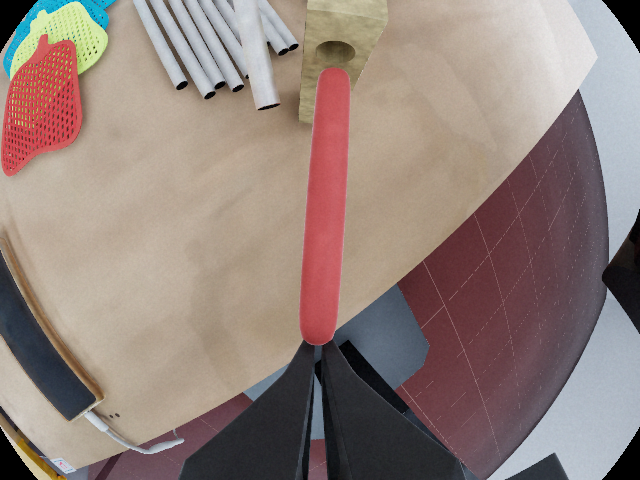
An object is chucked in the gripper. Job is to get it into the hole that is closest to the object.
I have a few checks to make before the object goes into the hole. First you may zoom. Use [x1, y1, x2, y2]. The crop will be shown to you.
[240, 10, 420, 190]
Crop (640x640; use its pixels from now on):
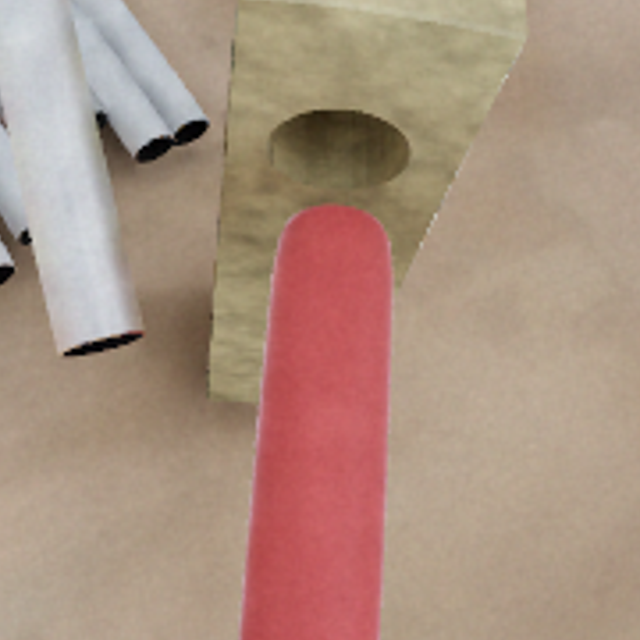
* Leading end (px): x=335, y=231
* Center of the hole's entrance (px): x=338, y=151
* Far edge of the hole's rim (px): x=336, y=190
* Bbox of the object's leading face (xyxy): [282, 200, 389, 260]
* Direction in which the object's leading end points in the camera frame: [0.07, -1.00, -0.01]
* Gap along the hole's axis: 8 mm
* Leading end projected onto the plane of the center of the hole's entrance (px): x=337, y=179
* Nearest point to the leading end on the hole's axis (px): x=336, y=205
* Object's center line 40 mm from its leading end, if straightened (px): x=319, y=568

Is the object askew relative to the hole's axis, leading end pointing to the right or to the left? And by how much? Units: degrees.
Right, 0.8°

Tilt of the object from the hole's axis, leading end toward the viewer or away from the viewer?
Away

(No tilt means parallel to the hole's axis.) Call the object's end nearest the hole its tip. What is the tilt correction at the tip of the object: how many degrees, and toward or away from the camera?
3.6° toward the camera

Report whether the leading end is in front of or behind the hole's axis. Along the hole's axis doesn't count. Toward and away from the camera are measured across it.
Behind

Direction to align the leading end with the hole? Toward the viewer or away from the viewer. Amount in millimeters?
Toward, 5 mm
